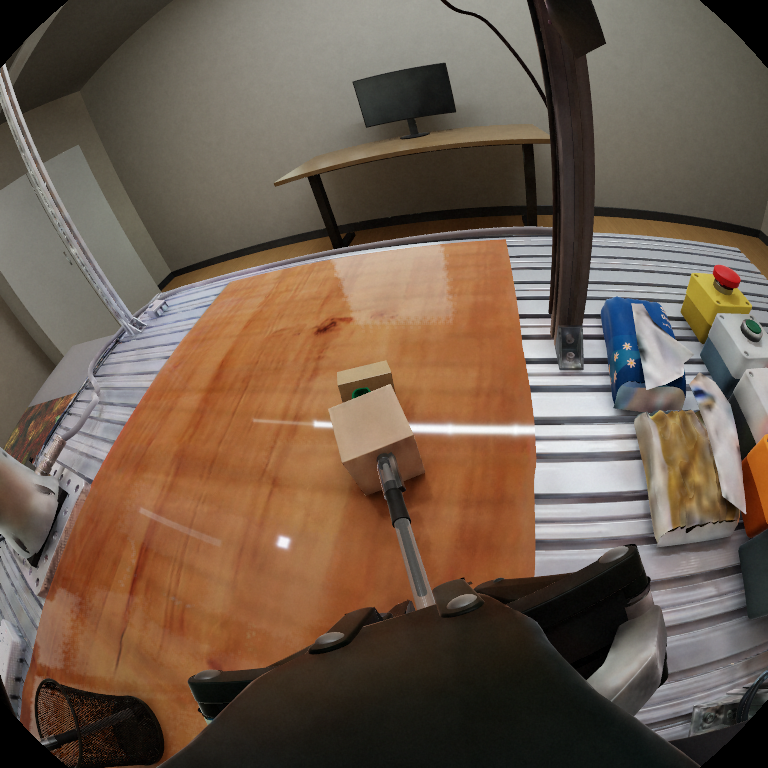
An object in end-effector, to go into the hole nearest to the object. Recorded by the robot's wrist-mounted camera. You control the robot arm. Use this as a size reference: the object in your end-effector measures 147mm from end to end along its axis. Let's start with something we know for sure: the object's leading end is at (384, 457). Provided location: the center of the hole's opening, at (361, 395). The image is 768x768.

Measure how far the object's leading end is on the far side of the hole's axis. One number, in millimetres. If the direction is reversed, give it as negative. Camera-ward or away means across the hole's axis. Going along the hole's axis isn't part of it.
+7
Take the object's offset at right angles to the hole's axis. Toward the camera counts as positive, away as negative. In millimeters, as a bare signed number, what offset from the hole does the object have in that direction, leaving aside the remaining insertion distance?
-7
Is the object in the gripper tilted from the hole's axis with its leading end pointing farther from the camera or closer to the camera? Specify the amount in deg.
Closer, 0.4 degrees
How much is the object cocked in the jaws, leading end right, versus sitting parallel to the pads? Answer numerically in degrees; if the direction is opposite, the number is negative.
0.0
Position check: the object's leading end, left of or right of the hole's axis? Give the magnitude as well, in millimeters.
Right, 8 mm
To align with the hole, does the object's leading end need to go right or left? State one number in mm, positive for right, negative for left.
-8
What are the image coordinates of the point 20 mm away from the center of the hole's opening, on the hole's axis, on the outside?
(363, 404)
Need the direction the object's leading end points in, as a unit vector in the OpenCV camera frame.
[-0.16, -0.41, 0.90]
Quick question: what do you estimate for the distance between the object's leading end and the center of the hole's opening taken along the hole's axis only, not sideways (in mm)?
98 mm
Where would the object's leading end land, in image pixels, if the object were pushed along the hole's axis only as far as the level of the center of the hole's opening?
(370, 399)
